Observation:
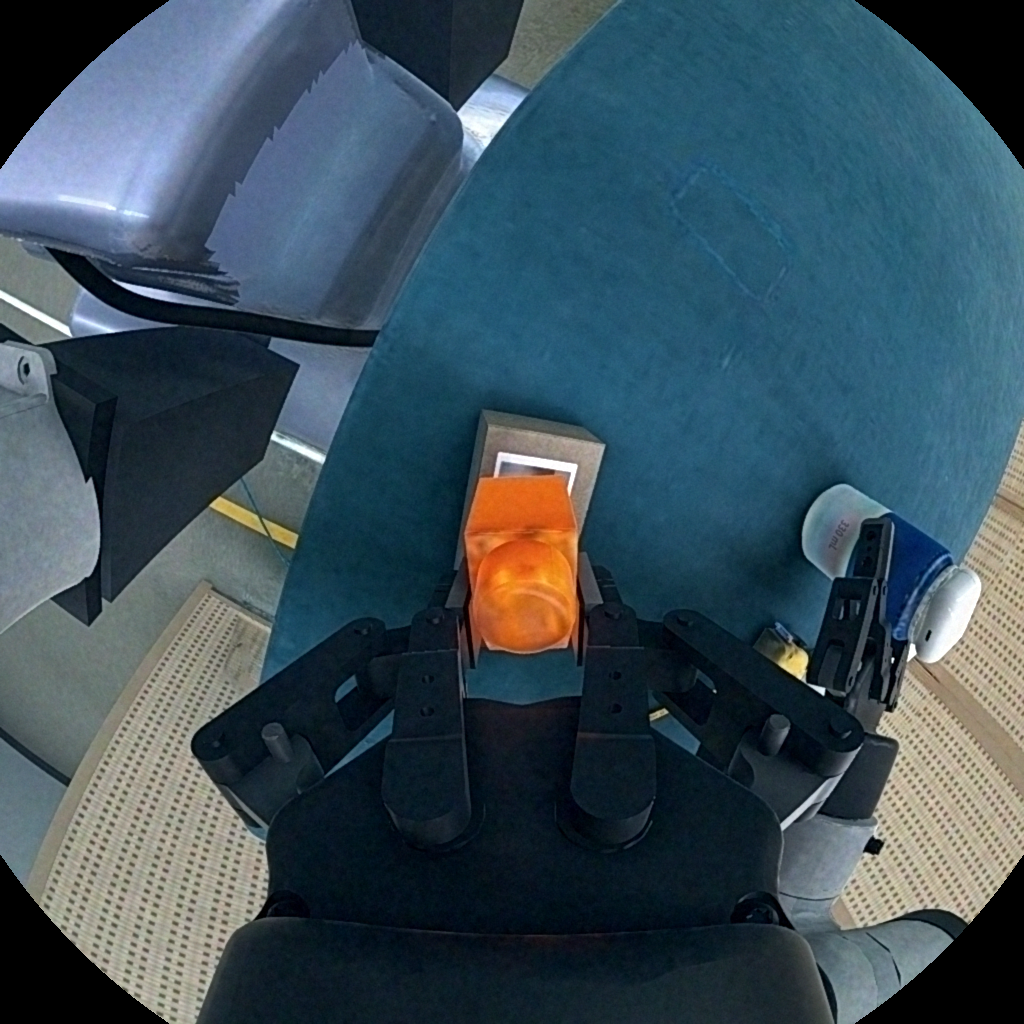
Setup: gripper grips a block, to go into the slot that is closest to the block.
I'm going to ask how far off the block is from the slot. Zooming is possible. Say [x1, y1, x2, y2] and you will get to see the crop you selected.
[330, 270, 740, 680]
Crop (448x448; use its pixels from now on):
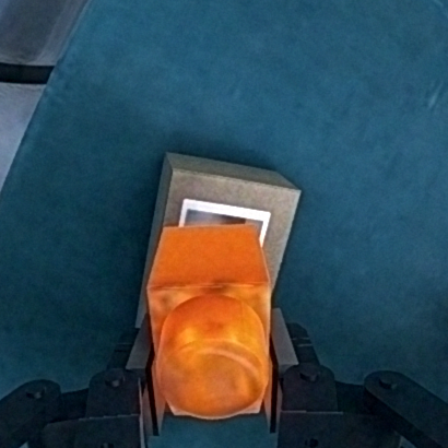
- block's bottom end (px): (213, 309)
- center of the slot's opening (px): (209, 288)
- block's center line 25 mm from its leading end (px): (213, 351)
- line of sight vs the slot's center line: 29°
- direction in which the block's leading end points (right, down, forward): [0.03, -0.42, 0.91]
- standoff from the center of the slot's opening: 26.6 mm
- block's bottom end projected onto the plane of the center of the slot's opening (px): (201, 275)

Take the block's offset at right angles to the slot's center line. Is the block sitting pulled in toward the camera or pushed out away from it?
Pulled in toward the camera, 6.4 mm.

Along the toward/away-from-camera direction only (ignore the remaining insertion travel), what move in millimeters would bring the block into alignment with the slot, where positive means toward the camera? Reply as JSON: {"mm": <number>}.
{"mm": -6.4}

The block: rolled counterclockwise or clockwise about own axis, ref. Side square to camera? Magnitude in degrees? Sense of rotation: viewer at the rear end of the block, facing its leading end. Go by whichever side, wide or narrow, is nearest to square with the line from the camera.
2° counterclockwise

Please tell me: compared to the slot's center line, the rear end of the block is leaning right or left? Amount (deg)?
9° left

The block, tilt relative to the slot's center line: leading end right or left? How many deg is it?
9° right

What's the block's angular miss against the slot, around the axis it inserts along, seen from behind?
14 degrees counterclockwise

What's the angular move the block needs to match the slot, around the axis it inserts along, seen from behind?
14 degrees clockwise
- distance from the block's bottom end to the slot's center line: 6.5 mm
